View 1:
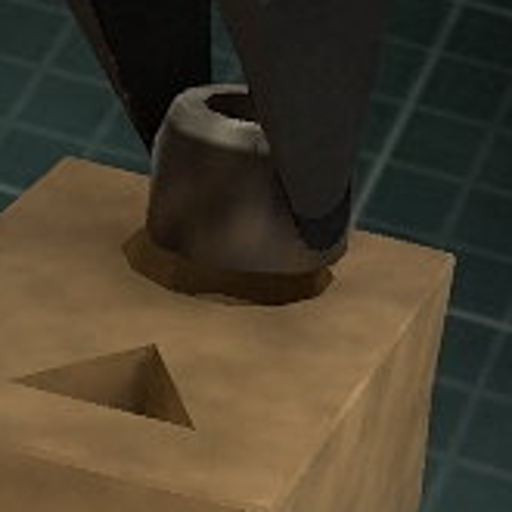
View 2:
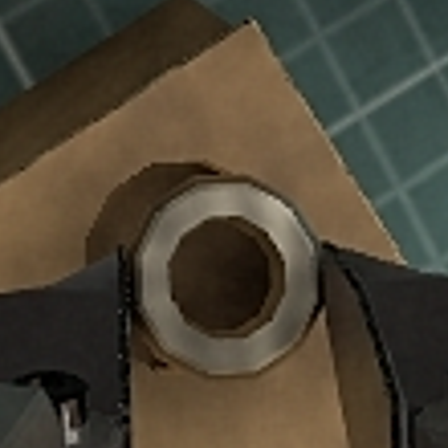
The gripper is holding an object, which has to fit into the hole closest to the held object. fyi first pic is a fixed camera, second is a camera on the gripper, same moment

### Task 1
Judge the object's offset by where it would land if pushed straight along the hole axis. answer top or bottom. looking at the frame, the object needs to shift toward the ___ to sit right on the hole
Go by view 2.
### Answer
top
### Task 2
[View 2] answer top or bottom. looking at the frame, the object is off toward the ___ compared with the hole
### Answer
bottom
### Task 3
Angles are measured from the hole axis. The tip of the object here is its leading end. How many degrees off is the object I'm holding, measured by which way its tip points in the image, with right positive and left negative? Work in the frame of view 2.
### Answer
5°
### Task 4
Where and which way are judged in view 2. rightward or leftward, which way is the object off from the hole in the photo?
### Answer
rightward
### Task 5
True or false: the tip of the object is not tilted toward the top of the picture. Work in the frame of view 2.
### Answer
True
